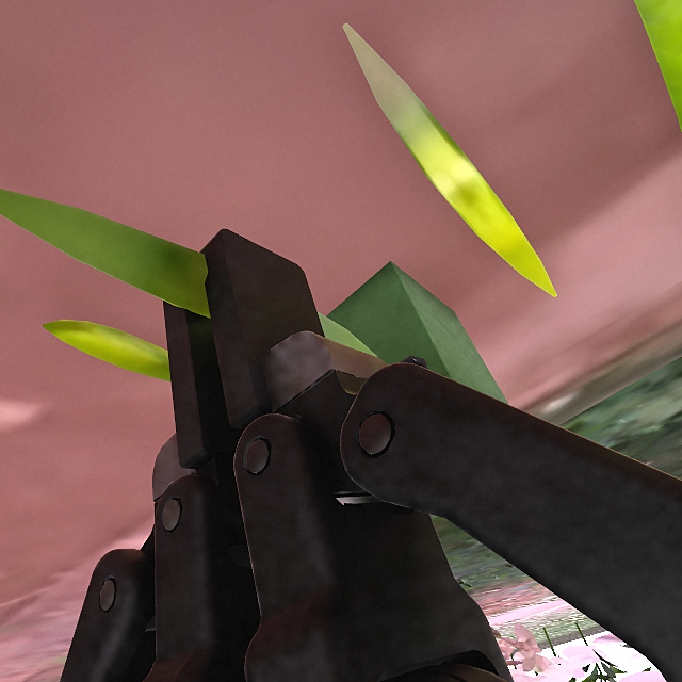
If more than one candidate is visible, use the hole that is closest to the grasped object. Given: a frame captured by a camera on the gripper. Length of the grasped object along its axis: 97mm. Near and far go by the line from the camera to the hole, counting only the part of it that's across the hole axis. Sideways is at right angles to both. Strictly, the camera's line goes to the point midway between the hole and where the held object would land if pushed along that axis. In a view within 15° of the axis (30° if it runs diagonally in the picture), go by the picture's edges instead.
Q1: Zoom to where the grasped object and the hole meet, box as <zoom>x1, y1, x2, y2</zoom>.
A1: <zoom>300, 270, 490, 460</zoom>
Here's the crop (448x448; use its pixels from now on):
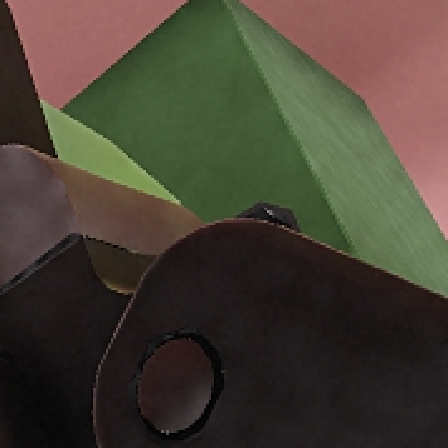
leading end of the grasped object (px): (178, 206)
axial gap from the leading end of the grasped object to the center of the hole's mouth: 18.5 mm
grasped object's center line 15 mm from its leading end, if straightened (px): (94, 160)
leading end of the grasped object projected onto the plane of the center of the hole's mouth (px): (267, 255)
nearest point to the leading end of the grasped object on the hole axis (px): (168, 202)
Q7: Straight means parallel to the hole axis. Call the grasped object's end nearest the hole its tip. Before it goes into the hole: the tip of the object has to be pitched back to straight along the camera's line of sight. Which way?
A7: Toward the lens
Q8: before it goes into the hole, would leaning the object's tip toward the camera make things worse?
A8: no
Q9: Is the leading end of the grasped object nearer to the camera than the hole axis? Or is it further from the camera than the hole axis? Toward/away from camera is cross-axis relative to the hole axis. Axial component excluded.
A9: nearer
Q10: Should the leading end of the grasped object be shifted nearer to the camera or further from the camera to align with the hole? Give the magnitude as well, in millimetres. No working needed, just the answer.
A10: 1.7 mm further
